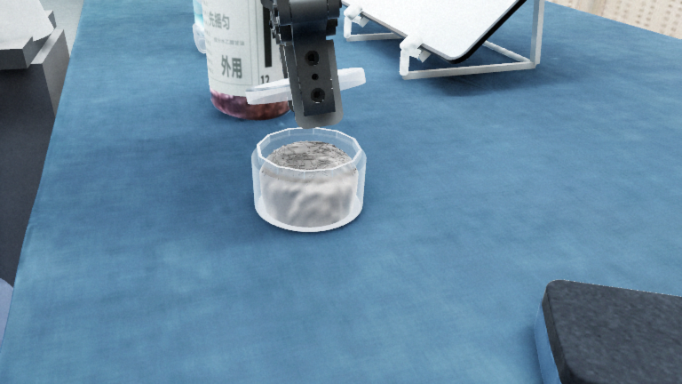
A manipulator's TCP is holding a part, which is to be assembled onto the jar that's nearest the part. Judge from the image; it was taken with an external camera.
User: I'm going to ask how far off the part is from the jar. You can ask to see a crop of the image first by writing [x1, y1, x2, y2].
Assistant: [230, 20, 410, 200]
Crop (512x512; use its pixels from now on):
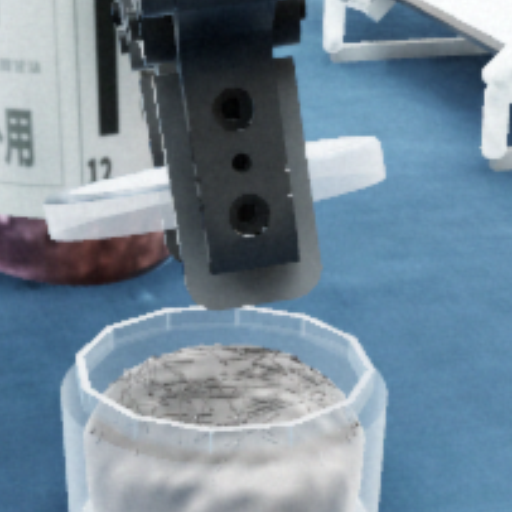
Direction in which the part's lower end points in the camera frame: [0.17, 0.95, 0.27]
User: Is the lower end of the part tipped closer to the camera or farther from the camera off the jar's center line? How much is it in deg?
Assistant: Closer, 15 deg
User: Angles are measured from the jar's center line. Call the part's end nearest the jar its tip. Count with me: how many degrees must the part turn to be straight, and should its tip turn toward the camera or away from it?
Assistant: 15 degrees, away from the camera.
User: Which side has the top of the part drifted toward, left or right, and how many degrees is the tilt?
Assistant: Left, 11°
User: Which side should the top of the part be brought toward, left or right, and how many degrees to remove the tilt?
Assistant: Right, 11°
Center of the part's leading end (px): [218, 205]
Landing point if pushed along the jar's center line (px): [218, 339]
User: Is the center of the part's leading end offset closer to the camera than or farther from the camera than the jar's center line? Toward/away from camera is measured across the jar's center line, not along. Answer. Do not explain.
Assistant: Farther
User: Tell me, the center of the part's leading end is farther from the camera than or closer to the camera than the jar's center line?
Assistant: Farther
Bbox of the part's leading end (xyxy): [50, 173, 385, 240]
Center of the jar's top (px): [225, 362]
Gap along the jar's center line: 26.6 mm
